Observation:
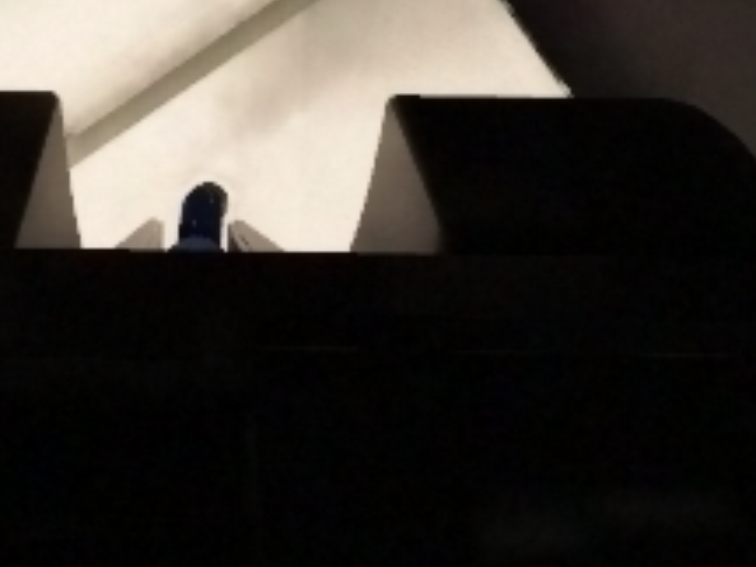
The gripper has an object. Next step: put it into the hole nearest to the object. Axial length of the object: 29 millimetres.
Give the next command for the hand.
Tilt the object's rear end 4 deg right and 4 deg away from the camera, pivoting on its leading end. Move the object 1.2 mm right and 7.8 mm away from the camera. Then slide it straight in.
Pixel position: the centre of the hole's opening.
(208, 203)
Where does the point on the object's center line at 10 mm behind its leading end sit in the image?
(199, 237)
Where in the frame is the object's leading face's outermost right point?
(223, 206)
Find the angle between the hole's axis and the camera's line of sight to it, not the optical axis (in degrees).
32 deg
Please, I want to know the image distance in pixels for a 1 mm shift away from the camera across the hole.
4.6
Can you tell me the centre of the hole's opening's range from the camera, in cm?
20.0 cm
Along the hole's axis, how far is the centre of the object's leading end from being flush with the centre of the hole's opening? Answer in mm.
13.7 mm
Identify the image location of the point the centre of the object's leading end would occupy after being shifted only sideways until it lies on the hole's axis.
(210, 245)
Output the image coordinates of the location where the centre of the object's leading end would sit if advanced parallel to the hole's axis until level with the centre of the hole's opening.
(200, 167)
